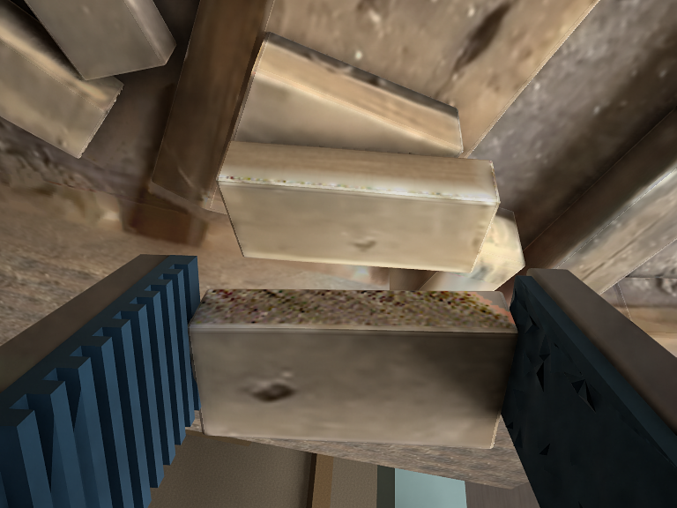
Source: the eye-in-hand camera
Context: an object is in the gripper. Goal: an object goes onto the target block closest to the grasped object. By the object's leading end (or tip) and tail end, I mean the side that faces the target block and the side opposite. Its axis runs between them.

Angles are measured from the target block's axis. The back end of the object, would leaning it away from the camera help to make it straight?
Yes
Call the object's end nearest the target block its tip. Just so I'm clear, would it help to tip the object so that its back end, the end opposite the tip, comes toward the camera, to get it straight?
No
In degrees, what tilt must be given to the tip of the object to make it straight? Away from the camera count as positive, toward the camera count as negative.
-19.2°
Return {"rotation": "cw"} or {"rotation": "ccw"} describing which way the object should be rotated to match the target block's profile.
{"rotation": "cw"}
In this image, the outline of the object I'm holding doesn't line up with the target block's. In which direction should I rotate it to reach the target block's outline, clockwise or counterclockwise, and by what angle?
Clockwise, 3.4°.
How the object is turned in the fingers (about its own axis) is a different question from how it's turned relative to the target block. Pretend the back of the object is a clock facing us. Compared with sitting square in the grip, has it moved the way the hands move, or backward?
It has moved backward, 1.6°.
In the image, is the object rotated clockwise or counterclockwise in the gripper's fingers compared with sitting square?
counterclockwise
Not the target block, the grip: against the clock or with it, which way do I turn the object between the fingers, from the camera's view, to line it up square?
with
